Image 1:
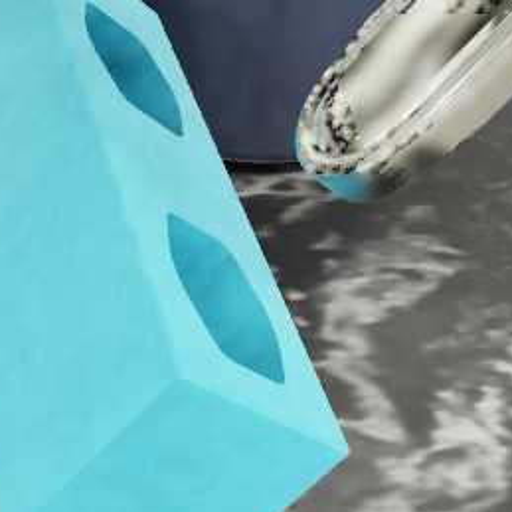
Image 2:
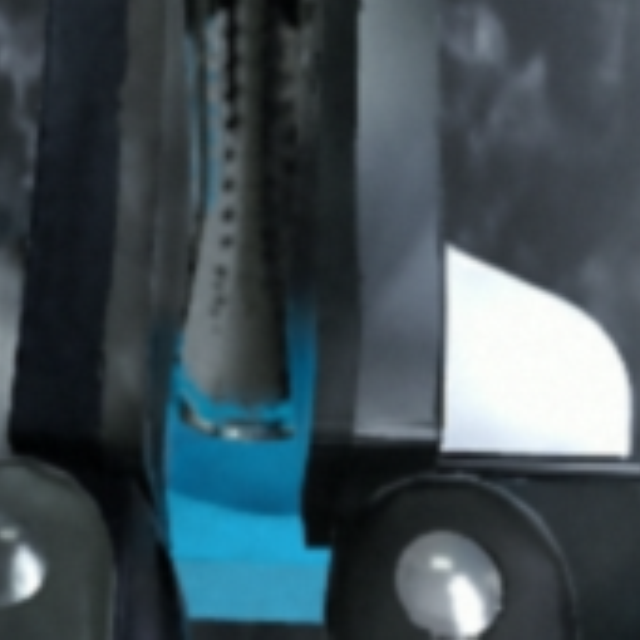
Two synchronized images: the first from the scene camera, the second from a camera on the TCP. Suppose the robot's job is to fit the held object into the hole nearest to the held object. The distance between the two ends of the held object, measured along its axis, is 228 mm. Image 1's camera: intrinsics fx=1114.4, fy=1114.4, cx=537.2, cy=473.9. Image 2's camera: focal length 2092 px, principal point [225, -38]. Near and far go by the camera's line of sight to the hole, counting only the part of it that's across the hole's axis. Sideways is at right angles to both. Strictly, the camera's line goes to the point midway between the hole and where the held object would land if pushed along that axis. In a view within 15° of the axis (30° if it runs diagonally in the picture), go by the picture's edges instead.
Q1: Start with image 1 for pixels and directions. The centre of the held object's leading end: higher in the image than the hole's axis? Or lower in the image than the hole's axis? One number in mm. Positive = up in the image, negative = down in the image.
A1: 2.9
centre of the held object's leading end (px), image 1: [315, 174]
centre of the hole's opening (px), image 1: [225, 296]
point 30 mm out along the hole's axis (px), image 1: [404, 124]
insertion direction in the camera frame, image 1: [-0.75, 0.61, 0.27]
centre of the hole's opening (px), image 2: [277, 449]
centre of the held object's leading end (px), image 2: [252, 412]
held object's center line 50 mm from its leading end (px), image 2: [252, 227]
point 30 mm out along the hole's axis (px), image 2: [277, 362]
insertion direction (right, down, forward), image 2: [0.02, 0.50, 0.87]
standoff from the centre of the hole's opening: 18.2 mm
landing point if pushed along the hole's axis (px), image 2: [254, 462]
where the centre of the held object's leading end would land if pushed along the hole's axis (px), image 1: [209, 277]

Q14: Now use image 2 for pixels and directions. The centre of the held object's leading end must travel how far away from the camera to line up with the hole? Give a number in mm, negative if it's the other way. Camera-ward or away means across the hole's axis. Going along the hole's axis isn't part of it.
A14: 1.5
